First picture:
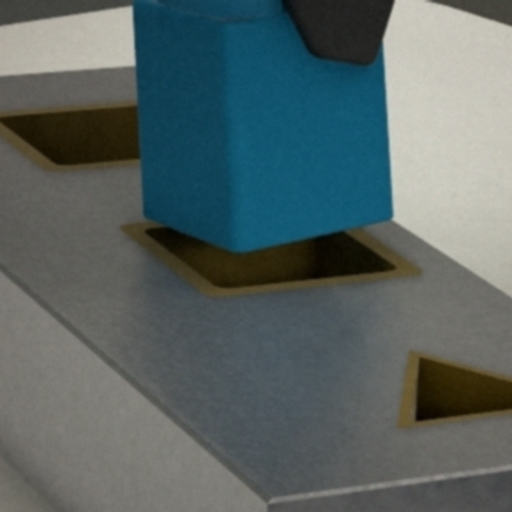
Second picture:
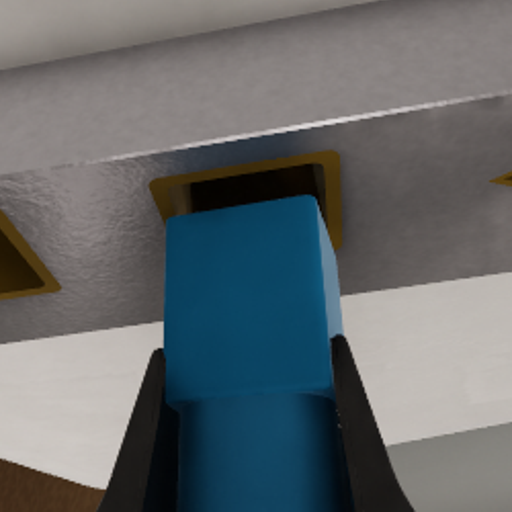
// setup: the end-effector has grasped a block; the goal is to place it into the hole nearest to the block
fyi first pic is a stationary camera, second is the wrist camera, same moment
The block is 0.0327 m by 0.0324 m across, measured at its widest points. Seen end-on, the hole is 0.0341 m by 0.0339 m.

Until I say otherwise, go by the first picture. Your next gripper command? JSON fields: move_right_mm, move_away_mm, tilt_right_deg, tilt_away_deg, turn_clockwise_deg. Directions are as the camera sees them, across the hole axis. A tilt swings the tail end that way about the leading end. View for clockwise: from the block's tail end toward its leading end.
{"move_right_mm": 0.5, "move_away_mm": 0.0, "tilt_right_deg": 5, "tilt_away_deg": -2, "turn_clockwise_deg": 7}
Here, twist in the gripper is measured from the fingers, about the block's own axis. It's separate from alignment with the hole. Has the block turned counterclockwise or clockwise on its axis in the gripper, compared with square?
Counterclockwise
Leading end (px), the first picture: [267, 217]
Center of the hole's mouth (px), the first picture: [269, 249]
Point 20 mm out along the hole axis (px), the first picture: [273, 137]
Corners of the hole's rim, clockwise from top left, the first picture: [140, 229], [315, 212], [401, 269], [219, 289]
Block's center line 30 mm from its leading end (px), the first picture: [258, 47]
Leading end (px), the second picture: [255, 239]
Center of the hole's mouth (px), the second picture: [253, 218]
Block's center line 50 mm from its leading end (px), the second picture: [266, 478]
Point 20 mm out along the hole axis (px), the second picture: [263, 294]
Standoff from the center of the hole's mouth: 0.57 cm
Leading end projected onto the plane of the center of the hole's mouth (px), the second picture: [252, 219]
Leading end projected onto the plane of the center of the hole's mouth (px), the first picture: [266, 249]
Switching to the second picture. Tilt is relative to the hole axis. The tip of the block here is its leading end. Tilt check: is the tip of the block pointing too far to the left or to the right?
right
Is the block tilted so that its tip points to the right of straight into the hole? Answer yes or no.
yes
